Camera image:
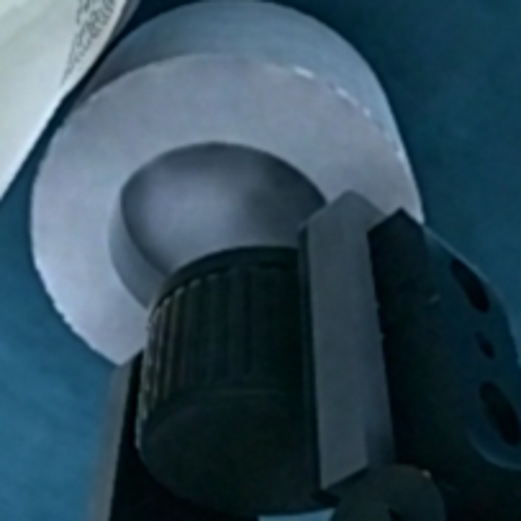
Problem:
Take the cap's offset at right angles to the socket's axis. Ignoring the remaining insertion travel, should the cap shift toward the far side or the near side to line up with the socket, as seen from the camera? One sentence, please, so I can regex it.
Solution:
It should shift toward the near side.
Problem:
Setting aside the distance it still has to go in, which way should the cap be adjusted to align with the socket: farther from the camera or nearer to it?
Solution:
Nearer
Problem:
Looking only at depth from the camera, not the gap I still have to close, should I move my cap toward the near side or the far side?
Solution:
Toward the near side.
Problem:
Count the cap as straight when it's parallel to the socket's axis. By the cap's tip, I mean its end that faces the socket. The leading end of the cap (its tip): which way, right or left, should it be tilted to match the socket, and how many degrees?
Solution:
Right, 2°
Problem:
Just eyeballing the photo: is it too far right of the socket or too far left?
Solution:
It's too far right.
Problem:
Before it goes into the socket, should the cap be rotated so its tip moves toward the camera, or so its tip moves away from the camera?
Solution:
It should be rotated so its tip moves away from the camera.
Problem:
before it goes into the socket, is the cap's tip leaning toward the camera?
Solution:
yes
